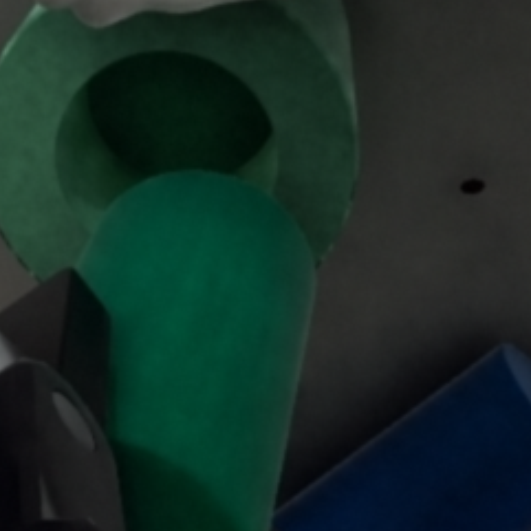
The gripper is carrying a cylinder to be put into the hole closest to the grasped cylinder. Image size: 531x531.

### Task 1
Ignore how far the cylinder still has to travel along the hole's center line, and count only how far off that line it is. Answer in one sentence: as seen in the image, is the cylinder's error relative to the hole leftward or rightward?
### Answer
Its error is rightward.
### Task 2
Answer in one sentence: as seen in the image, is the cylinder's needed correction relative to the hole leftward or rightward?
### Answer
Its needed correction is leftward.
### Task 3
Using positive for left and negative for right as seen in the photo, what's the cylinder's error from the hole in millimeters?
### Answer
-7.6 mm
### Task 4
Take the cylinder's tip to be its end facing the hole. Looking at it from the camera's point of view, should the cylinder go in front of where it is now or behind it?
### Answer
front
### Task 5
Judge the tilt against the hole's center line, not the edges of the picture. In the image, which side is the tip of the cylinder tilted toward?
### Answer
Right
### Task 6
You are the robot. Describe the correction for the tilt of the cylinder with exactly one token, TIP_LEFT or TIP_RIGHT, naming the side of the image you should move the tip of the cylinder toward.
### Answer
TIP_LEFT
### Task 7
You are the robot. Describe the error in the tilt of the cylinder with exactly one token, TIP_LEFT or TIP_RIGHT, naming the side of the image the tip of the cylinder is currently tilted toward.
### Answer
TIP_RIGHT
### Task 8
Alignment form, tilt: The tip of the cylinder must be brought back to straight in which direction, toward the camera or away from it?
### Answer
The tip must be brought back 5° away from the camera.
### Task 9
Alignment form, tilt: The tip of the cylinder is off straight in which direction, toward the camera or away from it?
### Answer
The tip is off straight by 5° toward the camera.
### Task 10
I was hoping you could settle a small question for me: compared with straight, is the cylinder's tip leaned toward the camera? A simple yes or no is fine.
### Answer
Yes
